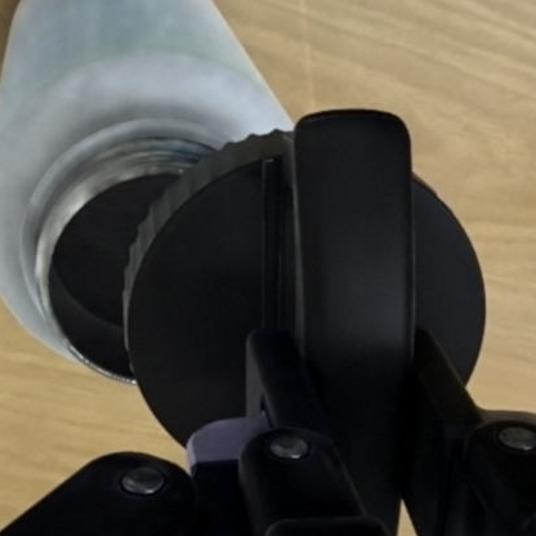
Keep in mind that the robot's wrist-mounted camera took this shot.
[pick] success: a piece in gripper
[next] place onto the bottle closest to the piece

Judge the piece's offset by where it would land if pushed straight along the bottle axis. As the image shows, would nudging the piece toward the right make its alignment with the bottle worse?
Yes

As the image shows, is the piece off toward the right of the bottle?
Yes

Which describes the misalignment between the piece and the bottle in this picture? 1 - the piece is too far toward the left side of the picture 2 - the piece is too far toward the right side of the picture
2

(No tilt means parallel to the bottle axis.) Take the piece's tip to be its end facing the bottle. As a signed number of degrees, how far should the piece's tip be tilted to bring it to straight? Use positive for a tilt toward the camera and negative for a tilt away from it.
+7°

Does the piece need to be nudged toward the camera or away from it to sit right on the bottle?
Away from it
